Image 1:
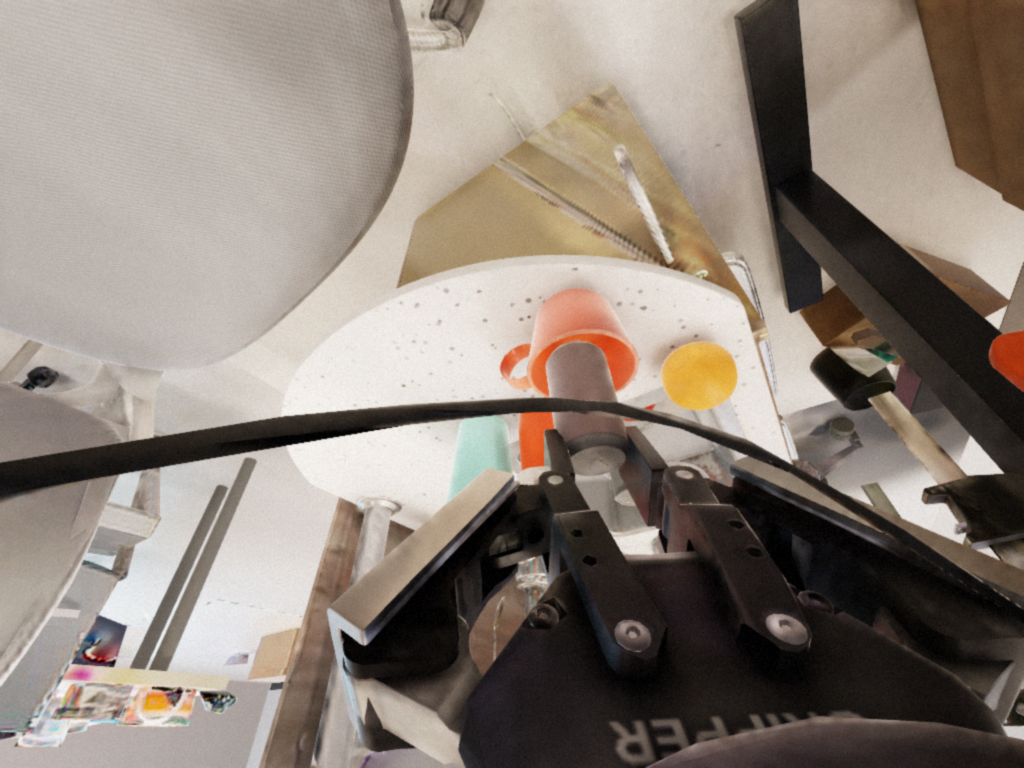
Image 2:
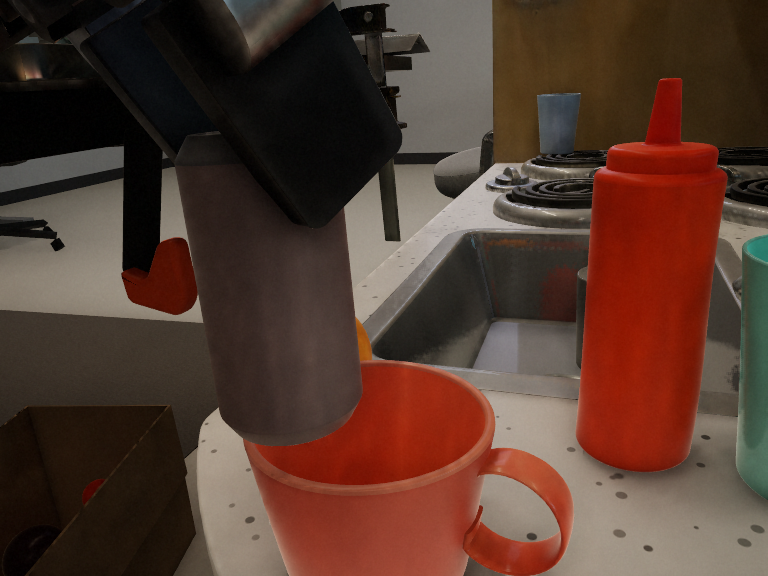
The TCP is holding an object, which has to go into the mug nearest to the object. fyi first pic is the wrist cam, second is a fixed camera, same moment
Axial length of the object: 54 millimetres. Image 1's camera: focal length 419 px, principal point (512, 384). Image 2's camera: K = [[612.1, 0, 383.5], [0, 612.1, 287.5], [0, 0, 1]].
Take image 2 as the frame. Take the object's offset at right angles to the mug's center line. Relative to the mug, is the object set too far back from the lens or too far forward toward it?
Too far forward toward the lens, 18.7 mm.
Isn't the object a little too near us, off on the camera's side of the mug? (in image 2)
Yes
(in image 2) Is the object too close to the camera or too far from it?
Too close
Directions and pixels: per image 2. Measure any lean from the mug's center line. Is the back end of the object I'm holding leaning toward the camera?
No.
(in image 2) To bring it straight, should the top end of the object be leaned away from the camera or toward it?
Lean it 1.9 degrees toward the camera.
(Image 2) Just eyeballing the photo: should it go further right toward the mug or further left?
It should go further right.
